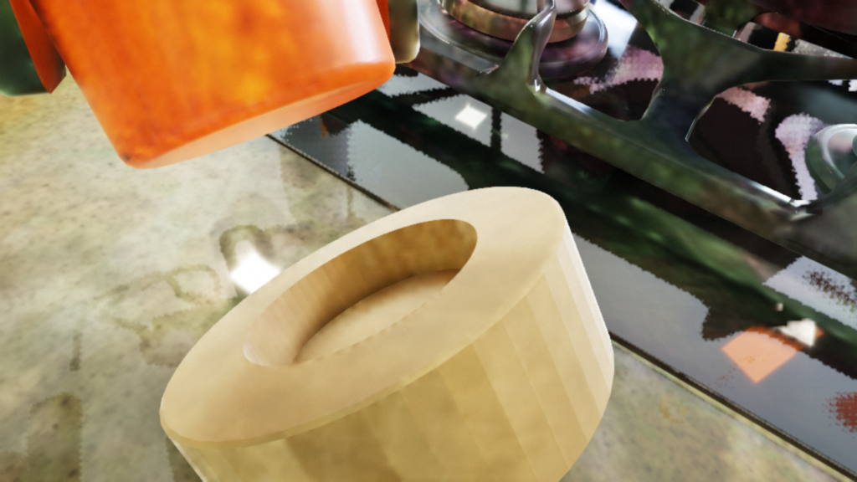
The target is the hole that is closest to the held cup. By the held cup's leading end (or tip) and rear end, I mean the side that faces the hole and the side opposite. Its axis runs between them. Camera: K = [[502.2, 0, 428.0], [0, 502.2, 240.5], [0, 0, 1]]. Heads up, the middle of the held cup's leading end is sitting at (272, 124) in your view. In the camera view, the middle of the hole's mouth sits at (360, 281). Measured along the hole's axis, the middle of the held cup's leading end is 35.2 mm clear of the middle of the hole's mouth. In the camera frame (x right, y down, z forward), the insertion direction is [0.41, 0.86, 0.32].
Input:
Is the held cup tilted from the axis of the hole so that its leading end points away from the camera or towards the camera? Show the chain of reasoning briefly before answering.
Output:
If it were straight, the held cup would be seen about 91° from end-on
It's seen about 94° from end-on
Its rear end leans 94 - 91 = 3° away from the camera, so its leading end points towards the camera
Answer: Towards

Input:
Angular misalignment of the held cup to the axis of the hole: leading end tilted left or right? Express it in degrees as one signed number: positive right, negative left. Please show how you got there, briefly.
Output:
Leading end at (272, 124)
20 mm back along its center line: (224, 14)
If it were straight, that would be at (213, 15)
The difference has a component of 10.3 px right
At about 5.86 px/mm, that's 10.3 / 5.86 = 1.8 mm
Its rear end leans asin(1.8 / 20) = 5° that way, so its leading end points left
Answer: -5

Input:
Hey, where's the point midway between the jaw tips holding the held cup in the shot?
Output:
(232, 87)

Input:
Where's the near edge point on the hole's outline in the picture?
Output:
(385, 328)

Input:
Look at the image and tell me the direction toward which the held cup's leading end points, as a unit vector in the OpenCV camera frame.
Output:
[0.35, 0.91, 0.24]

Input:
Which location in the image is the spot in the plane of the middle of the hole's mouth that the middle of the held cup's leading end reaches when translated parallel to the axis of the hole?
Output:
(358, 282)
